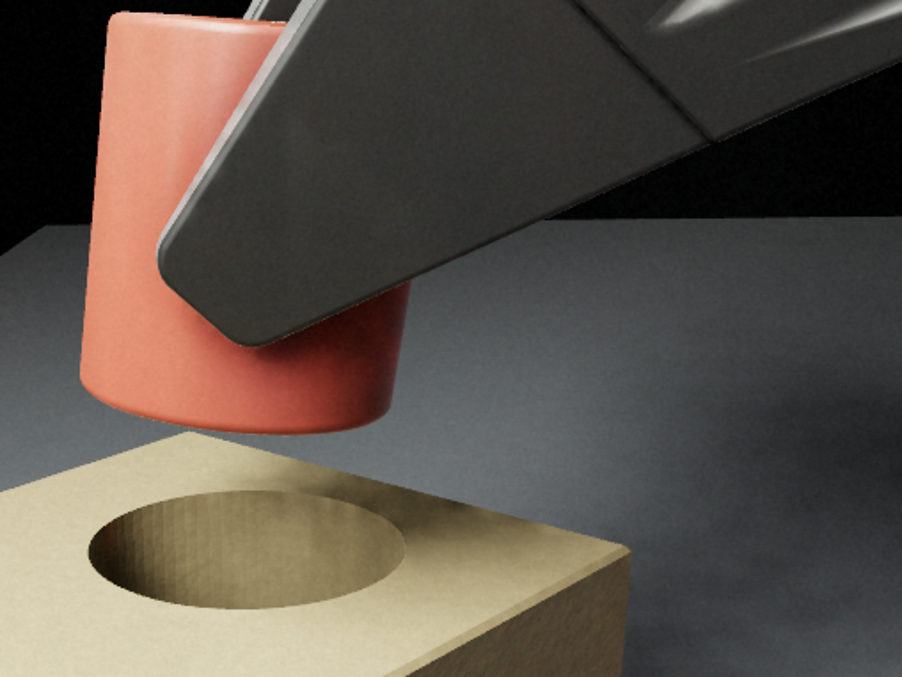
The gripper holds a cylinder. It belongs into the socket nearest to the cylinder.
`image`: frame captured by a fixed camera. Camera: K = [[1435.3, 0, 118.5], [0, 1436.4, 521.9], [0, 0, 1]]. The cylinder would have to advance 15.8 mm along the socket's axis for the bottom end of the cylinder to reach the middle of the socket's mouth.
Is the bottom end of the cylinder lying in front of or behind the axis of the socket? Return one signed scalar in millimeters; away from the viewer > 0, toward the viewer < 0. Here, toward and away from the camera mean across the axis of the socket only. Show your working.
Leading end at (234, 396), socket at (245, 543)
Gap along the axis ≈ 15.8 mm
Pushed straight in, it lands at (237, 555)
Its miss has a component of 11.8 px toward the viewer
Scale that way ≈ 3.87 px/mm
Offset = 11.8 / 3.87 = 3.0 mm
Answer: -3.0
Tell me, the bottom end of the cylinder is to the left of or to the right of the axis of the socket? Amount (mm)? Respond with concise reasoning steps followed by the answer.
Leading end at (234, 396), socket at (245, 543)
Gap along the axis ≈ 15.8 mm
Pushed straight in, it lands at (237, 555)
Its miss has a component of 8.5 px to the left
Scale that way ≈ 10.42 px/mm
Offset = 8.5 / 10.42 = 0.8 mm
Answer: 0.8 mm left
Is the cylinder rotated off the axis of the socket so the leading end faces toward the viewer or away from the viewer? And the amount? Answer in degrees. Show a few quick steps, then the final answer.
If it were straight, the cylinder would be seen about 74° from end-on
It's seen about 77° from end-on
Its tail end leans 77 - 74 = 3° away from the viewer, so its leading end points toward the viewer
Answer: 3° toward
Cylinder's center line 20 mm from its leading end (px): (257, 172)
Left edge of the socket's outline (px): (86, 546)
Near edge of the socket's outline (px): (247, 609)
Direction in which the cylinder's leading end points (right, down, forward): [-0.07, 0.94, 0.32]
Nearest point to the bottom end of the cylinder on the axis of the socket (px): (243, 386)
